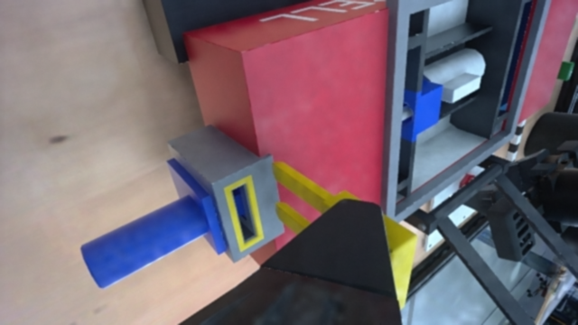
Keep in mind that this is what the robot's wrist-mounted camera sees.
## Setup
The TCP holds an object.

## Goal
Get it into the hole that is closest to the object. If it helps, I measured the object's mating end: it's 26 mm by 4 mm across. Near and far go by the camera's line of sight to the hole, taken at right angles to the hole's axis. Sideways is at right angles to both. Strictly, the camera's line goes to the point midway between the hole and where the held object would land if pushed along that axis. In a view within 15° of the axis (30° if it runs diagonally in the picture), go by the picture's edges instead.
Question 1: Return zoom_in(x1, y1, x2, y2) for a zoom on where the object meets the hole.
zoom_in(200, 70, 440, 310)
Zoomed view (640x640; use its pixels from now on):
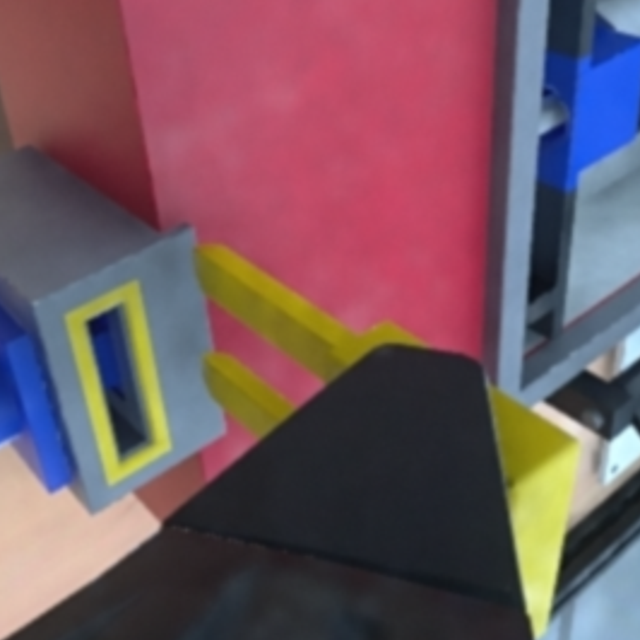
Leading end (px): (201, 313)
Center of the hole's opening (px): (122, 387)
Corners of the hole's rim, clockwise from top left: (85, 323), (124, 302), (155, 444), (120, 465)
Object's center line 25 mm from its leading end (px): (310, 396)
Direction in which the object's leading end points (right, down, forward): [-0.60, -0.39, 0.70]
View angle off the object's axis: 46°
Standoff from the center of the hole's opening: 3.4 mm
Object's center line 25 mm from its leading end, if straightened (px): (310, 395)
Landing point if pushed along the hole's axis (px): (188, 303)

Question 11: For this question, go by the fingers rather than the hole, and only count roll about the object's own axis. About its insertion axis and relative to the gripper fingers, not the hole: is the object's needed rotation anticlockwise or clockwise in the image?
anticlockwise

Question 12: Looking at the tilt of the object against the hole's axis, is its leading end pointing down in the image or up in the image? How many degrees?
0°

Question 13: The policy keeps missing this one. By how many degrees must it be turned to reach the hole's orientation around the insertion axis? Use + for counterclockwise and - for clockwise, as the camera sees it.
4°

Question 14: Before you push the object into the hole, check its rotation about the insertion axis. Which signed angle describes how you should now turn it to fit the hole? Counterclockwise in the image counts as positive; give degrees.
+4°
